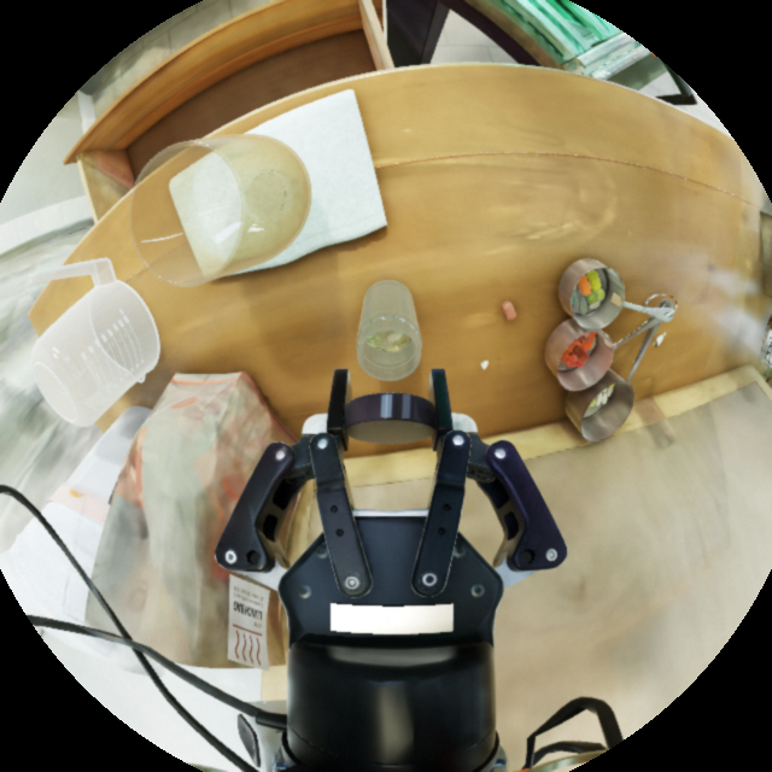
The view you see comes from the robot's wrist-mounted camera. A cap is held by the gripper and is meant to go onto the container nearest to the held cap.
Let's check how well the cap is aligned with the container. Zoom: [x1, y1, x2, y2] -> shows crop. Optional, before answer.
[270, 290, 470, 490]
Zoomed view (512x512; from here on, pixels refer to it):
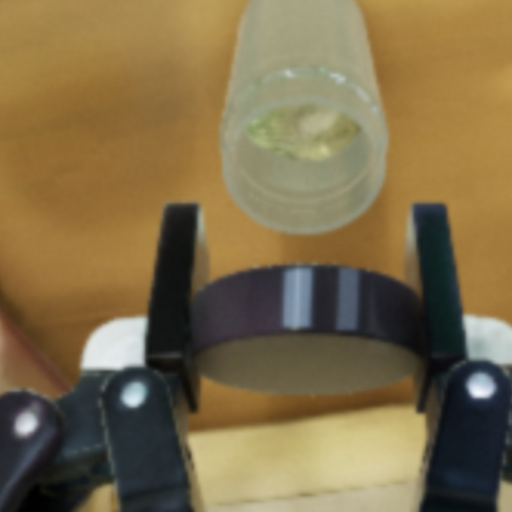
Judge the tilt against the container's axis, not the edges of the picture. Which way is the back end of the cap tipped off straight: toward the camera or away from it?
The back end is tipped away from the camera.
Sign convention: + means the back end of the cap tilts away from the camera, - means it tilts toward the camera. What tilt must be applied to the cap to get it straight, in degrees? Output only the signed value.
-27
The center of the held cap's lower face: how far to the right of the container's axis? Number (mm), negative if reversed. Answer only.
0.1
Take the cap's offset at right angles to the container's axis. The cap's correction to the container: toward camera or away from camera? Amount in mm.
Toward camera, 4.9 mm.
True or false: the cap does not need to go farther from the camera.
True
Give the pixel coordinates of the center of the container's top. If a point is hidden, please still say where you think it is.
(304, 168)
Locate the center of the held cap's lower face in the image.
(306, 308)
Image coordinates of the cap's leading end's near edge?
(304, 262)
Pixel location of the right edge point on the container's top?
(386, 168)
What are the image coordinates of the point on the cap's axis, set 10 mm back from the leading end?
(306, 358)
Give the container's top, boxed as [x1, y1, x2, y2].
[223, 95, 385, 233]
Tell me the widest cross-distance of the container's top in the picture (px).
164
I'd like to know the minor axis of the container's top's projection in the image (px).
137
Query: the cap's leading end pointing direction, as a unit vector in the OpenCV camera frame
[0.01, -0.91, 0.42]
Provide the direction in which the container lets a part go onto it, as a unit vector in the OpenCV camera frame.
[0.00, -0.61, 0.79]
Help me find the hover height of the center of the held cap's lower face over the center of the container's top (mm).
42.6
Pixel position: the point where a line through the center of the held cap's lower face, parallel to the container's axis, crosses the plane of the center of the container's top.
(304, 186)
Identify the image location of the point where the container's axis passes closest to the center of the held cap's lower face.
(305, 289)
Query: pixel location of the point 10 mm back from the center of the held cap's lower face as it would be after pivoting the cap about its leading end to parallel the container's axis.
(306, 345)
